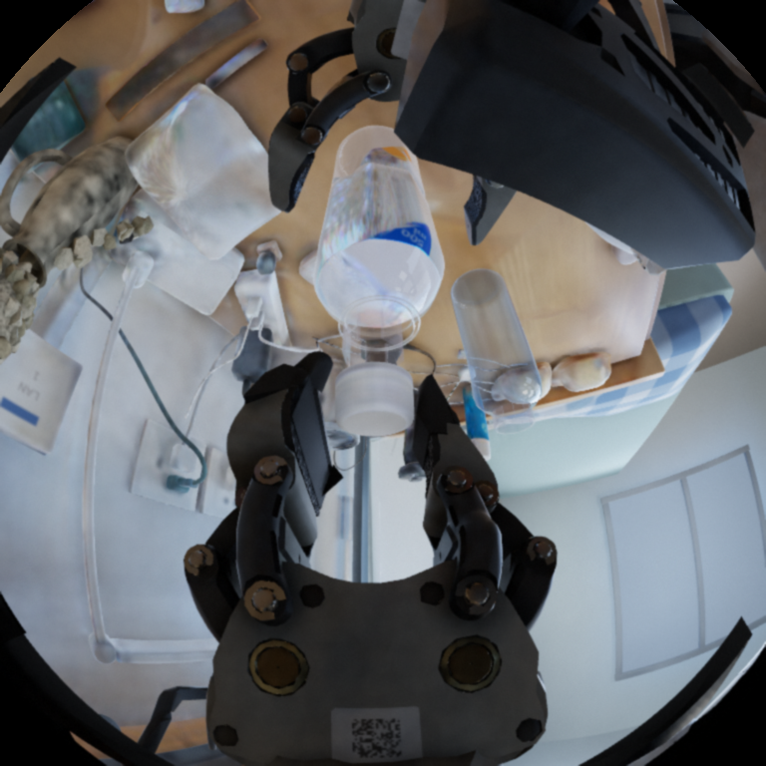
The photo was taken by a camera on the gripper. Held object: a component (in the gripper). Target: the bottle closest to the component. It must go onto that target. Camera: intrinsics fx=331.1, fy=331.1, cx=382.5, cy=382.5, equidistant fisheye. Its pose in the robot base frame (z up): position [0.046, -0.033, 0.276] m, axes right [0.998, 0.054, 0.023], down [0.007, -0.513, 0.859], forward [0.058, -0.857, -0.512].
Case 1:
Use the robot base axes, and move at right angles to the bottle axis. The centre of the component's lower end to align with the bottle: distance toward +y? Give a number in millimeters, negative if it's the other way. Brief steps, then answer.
Move to the right ≈ -0.1 mm, along [1.00, 0.04, 0.00]
Move away from the viewer ≈ -7.1 mm, along [0.04, -1.00, 0.00]
y: -0.1 × 0.04 + -7.1 × -1.0 = 7.1 mm
So: 7.1
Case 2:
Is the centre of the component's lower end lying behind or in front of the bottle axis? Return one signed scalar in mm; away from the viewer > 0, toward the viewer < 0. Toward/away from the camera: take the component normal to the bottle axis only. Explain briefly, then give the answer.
Leading end at (374, 382), bottle at (373, 356)
Gap along the axis ≈ 7.4 mm
Pushed straight on, it lands at (373, 366)
Its miss has a component of 10.4 px away from the viewer
Scale that way ≈ 1.46 px/mm
Offset = 10.4 / 1.46 = 7.1 mm
So: 7.1
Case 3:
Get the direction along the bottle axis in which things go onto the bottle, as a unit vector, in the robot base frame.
[0.00, 0.00, -1.00]
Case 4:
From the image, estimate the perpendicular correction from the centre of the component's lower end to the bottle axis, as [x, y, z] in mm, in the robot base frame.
[-0.3, 7.1, 0.0]
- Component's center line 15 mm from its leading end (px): (374, 418)
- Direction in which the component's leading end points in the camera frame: [-0.03, -0.87, 0.49]
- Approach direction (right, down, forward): [-0.02, -0.86, 0.51]
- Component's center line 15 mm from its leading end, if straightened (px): (374, 417)
